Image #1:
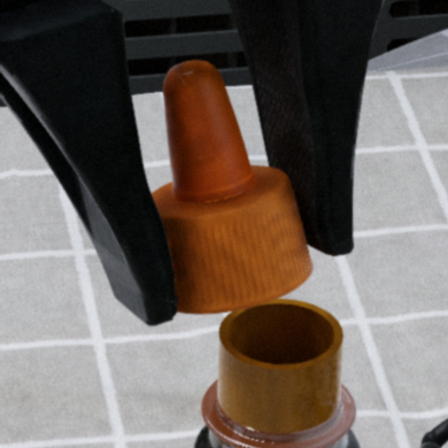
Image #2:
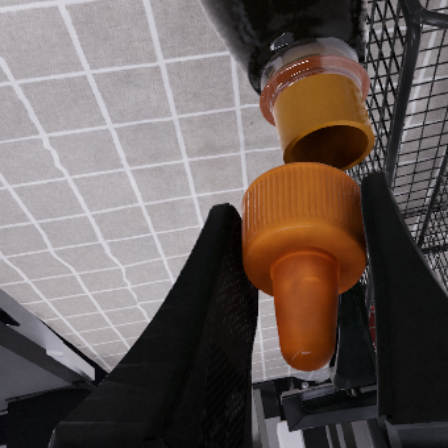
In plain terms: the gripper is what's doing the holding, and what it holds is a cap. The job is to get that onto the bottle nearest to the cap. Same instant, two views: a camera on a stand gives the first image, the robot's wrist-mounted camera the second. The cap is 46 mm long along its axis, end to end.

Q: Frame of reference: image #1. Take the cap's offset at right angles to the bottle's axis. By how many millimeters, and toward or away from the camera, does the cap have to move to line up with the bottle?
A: 4 mm away from the camera.

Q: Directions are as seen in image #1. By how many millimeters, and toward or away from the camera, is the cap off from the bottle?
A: 4 mm toward the camera.

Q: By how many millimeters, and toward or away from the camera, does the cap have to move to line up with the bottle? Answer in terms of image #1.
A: 4 mm away from the camera.

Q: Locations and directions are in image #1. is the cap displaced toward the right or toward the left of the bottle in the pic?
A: toward the left

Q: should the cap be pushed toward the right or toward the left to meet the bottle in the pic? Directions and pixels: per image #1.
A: toward the right

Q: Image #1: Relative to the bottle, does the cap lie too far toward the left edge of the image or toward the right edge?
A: It lies too far toward the left edge.

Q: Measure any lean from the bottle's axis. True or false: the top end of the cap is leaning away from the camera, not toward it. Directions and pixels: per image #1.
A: True

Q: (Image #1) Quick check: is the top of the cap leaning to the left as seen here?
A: Yes.

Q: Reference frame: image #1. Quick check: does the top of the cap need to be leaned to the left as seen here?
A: No.

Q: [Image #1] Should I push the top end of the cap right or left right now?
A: Right
